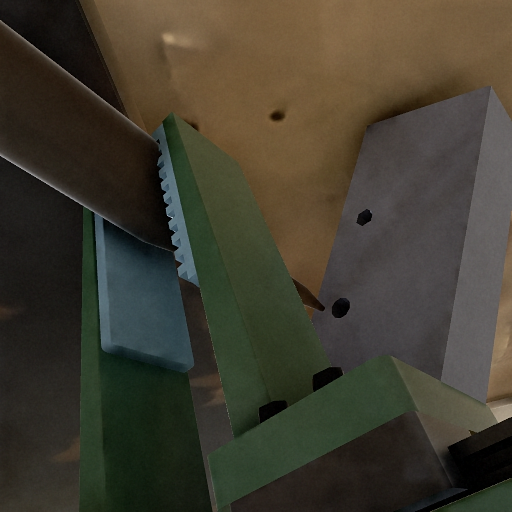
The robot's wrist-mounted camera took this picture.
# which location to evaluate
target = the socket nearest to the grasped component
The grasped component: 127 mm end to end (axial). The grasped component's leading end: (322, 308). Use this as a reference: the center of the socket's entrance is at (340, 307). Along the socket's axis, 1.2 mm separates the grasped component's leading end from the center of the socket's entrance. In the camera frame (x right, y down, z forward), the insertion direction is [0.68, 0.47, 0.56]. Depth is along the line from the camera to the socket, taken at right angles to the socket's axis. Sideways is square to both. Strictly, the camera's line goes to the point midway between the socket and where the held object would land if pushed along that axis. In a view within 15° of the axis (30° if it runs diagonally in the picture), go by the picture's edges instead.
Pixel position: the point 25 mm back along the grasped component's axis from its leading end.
(273, 275)
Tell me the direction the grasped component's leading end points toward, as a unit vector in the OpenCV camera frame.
[0.67, 0.47, 0.57]
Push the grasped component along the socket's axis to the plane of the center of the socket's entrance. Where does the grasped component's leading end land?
(324, 310)
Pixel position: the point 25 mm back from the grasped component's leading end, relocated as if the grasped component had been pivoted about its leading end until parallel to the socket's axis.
(272, 275)
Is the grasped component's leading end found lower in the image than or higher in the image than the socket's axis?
lower
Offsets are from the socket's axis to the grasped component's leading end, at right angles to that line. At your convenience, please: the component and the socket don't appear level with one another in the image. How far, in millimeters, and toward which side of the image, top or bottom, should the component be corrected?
Toward the top, 4 mm
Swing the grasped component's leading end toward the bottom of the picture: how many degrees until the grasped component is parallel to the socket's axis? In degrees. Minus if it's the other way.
0
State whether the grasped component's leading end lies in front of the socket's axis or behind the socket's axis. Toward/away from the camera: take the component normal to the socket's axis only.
behind
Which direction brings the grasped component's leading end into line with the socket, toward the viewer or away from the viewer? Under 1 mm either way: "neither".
toward
